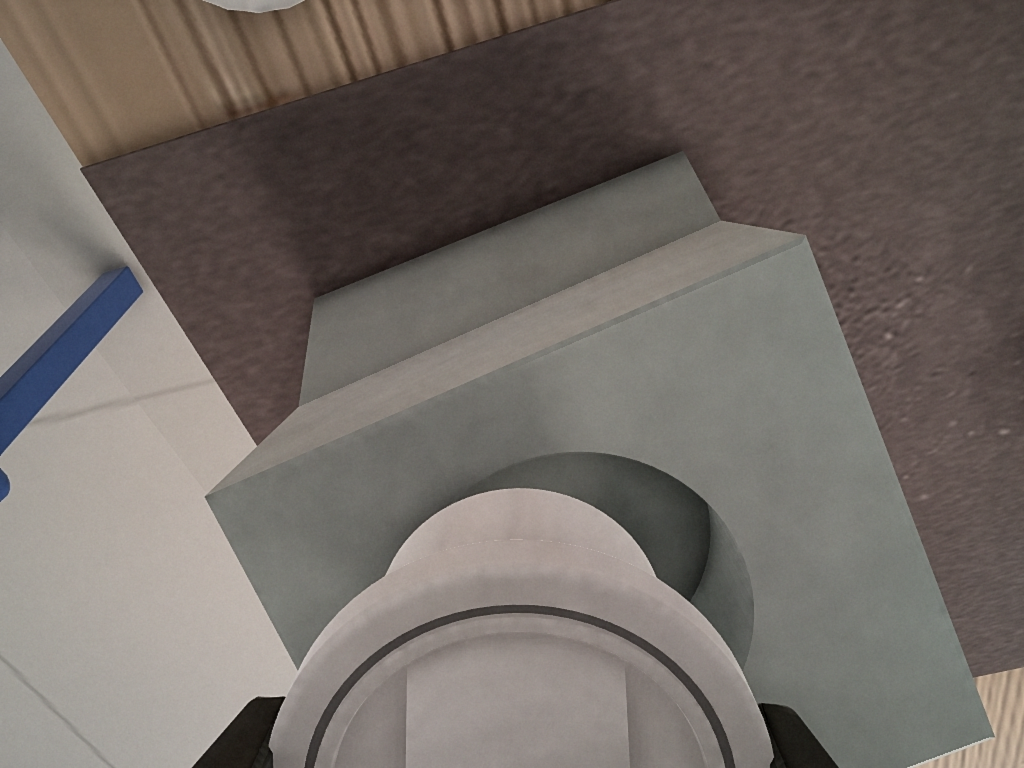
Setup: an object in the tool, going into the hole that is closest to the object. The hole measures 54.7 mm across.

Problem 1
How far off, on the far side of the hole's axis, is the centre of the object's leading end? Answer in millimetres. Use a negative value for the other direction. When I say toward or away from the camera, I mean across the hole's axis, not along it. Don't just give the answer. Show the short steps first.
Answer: Leading end at (520, 624), hole at (578, 620)
Gap along the axis ≈ 16.9 mm
Pushed straight in, it lands at (521, 573)
Its miss has a component of 49.1 px to the near side
Scale that way ≈ 5.98 px/mm
Offset = 49.1 / 5.98 = 8.2 mm
=> -8.2
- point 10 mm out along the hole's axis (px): (581, 651)
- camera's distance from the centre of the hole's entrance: 14.9 cm
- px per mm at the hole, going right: 6.4
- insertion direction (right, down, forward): [0.02, -0.21, 0.98]
